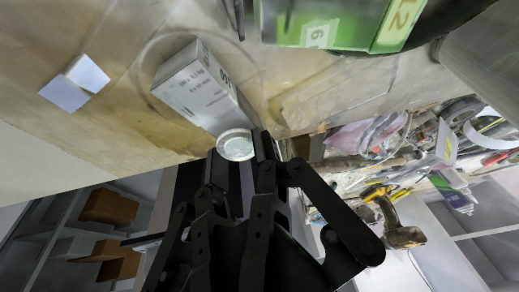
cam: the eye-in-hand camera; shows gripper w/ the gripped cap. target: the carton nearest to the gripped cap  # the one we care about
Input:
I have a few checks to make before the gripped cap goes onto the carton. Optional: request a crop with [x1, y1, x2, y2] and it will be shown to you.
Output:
[170, 70, 310, 210]
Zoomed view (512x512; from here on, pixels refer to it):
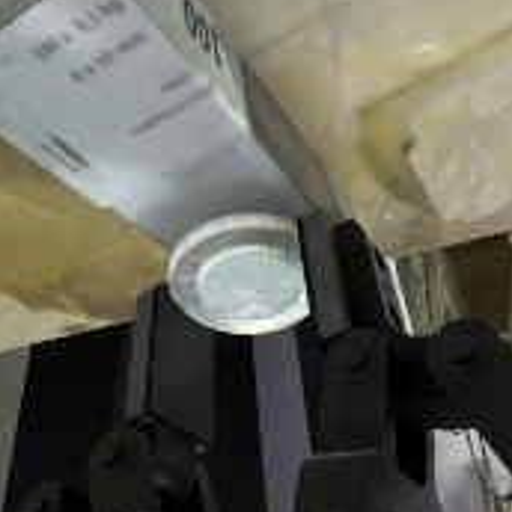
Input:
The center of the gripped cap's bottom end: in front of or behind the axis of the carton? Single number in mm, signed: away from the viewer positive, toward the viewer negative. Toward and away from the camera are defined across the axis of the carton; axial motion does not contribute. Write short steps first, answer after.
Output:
Leading end at (250, 270), carton at (250, 238)
Gap along the axis ≈ 7.2 mm
Pushed straight on, it lands at (248, 249)
Its miss has a component of 10.2 px away from the viewer
Scale that way ≈ 2.62 px/mm
Offset = 10.2 / 2.62 = 3.9 mm
So: 3.9
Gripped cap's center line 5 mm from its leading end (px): (251, 285)
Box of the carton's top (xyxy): [100, 120, 371, 320]
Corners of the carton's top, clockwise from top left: (100, 202), (244, 120), (371, 268), (255, 320)
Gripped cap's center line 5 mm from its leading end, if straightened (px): (252, 286)
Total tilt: 5°
